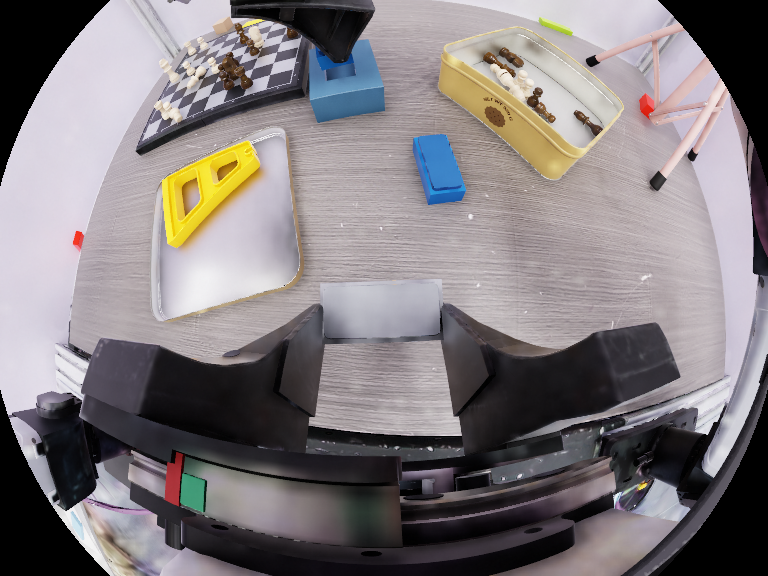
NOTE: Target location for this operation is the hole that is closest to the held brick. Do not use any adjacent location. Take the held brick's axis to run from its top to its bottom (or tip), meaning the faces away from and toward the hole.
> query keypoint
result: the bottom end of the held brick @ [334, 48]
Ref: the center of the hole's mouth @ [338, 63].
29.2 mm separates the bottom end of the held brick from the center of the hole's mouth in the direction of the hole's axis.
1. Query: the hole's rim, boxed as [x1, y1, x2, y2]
[323, 48, 356, 81]

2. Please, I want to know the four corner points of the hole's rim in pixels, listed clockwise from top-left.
[323, 53], [350, 48], [356, 75], [325, 81]

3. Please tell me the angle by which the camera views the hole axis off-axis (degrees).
58°

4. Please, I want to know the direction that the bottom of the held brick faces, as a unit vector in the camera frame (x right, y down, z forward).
[0.07, -0.02, 1.00]

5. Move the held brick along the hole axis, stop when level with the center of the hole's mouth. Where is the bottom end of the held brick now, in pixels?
[338, 68]

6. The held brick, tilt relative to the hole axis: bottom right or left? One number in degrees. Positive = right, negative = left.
+4

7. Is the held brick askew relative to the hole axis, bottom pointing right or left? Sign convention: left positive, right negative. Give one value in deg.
-4

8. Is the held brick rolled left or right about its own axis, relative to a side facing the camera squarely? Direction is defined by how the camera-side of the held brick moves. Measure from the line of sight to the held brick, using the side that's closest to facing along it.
left

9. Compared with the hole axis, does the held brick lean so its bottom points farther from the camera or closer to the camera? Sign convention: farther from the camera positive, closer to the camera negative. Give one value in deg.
+10

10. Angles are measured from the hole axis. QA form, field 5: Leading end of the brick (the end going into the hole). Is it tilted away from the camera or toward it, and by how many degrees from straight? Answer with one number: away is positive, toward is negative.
10°

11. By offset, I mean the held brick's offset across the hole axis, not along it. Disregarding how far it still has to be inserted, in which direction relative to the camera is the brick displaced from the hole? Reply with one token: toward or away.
toward

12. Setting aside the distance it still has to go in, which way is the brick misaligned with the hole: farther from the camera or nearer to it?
Nearer
